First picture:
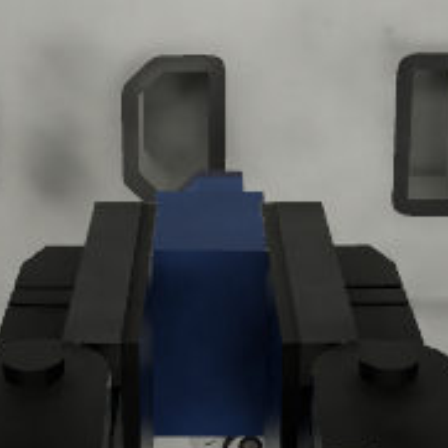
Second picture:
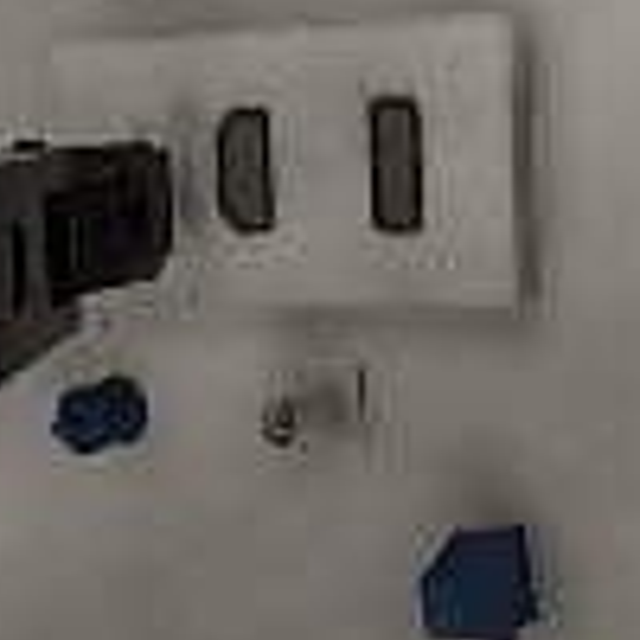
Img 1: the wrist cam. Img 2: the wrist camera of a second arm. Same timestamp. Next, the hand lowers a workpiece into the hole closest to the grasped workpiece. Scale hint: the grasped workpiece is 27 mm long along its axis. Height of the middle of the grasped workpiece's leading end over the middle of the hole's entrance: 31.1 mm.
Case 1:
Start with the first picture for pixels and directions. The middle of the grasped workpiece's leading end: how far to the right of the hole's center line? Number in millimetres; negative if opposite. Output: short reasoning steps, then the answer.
Leading end at [208, 239], hole at [173, 135]
Gap along the axis ≈ 31.1 mm
Pushed straight in, it lands at [209, 155]
Its miss has a component of 36.9 px to the right
Scale that way ≈ 7.17 px/mm
Offset = 36.9 / 7.17 = 5.1 mm
So: 5.1
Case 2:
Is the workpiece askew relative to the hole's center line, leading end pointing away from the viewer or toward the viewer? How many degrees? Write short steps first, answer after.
Leading end at [208, 239]
20 mm back along its center line: [209, 315]
If it were straight, that would be at [207, 311]
The difference has a component of 4.1 px away from the viewer
At about 8.69 px/mm, that's 4.1 / 8.69 = 0.5 mm
Its tail end leans asin(0.5 / 20) = 1° that way, so its leading end points toward the viewer
So: 1 deg toward
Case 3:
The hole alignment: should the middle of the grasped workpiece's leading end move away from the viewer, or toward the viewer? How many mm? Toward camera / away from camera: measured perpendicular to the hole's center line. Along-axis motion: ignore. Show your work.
The first picture: leading end at [208, 239], hole at [173, 135]
The second picture: leading end at [156, 200], hole at [243, 170]
Let g be the gap along the axis, d the offset away from the first picture's camera, and s the offset to the right in the first picture
s ≈ 5.2 mm
In the first picture it looks 11.9 mm out along the axis: 0.31 g + 0.95 d - 0.04 s = 11.9
In the second picture it looks 16.4 mm out along the axis: 0.65 g + 0.09 d - 0.76 s = 16.4
Solving: g = 30.9 mm, d = 2.6 mm
So: 2.6 mm toward
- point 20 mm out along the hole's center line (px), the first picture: [169, 185]
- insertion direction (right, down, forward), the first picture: [-0.02, -0.30, 0.95]
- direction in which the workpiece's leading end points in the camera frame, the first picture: [-0.02, -0.32, 0.95]
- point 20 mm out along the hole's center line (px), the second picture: [175, 179]
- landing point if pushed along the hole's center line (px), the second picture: [263, 185]
